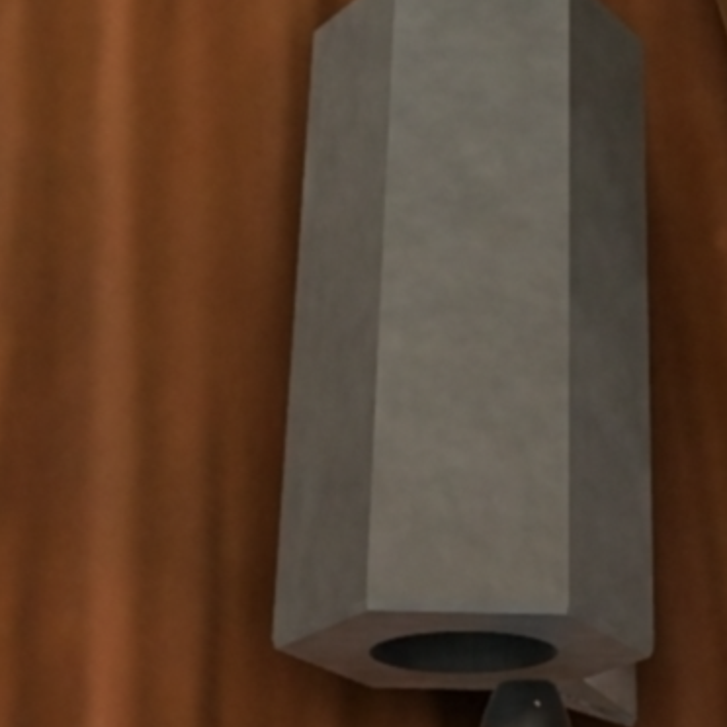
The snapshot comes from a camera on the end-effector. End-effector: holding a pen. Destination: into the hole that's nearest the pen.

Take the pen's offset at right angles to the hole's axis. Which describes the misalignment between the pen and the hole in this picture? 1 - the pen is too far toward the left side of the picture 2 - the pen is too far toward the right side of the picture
2
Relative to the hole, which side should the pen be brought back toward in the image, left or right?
Left
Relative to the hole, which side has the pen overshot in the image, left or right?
Right
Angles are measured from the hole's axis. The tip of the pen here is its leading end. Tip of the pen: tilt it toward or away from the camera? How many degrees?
Away, 13.7°
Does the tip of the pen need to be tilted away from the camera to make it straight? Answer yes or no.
yes
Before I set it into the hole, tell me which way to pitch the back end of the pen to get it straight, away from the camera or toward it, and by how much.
Toward the camera by 13.7°
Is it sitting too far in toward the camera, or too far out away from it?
Too far out away from it
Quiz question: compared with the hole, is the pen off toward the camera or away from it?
Away from it
